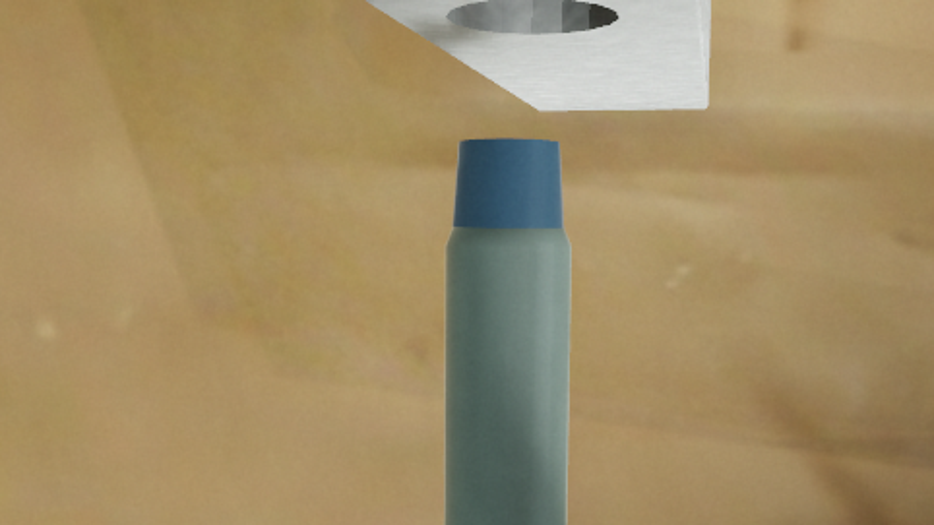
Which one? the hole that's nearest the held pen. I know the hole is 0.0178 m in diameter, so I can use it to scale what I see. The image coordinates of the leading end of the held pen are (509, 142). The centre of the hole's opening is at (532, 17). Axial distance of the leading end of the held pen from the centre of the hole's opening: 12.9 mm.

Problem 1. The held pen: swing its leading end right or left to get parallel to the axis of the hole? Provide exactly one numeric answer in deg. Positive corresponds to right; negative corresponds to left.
0.1

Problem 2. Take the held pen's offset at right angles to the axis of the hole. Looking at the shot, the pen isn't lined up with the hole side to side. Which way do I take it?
Right

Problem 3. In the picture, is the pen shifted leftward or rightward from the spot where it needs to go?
It's shifted leftward.
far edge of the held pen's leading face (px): (509, 146)
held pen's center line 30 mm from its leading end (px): (506, 421)
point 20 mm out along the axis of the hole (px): (529, 209)
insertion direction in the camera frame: [0.01, -1.00, -0.06]
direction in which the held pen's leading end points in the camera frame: [0.01, -1.00, -0.07]
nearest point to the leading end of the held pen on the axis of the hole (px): (530, 142)
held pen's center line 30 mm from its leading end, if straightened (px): (505, 422)
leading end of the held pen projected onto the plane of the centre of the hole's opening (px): (510, 18)
